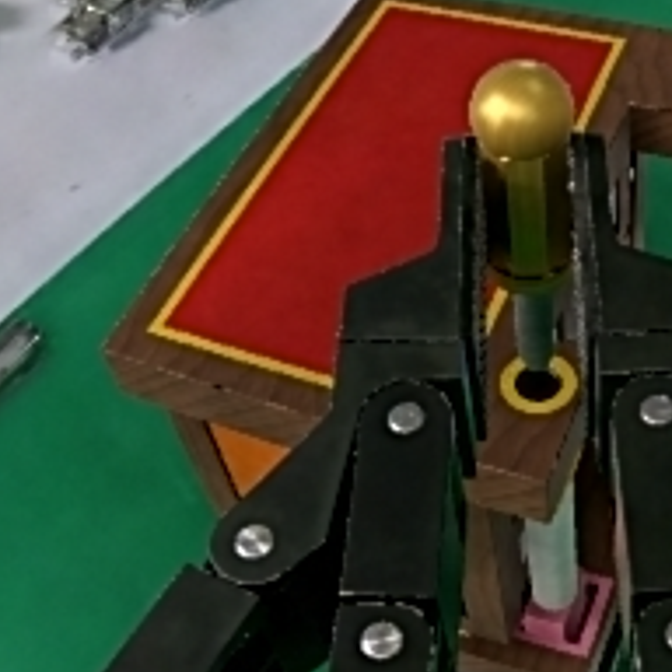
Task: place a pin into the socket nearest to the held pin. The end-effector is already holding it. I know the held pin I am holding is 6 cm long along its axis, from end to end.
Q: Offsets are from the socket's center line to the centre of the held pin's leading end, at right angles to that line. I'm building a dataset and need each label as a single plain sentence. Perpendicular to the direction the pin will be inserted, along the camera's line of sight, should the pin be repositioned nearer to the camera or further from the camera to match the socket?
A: It should be repositioned further from the camera.

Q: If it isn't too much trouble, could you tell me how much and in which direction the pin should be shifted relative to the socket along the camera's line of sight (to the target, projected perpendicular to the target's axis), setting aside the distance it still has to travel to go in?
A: 3.2 mm away from the camera

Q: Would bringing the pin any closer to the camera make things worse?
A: Yes
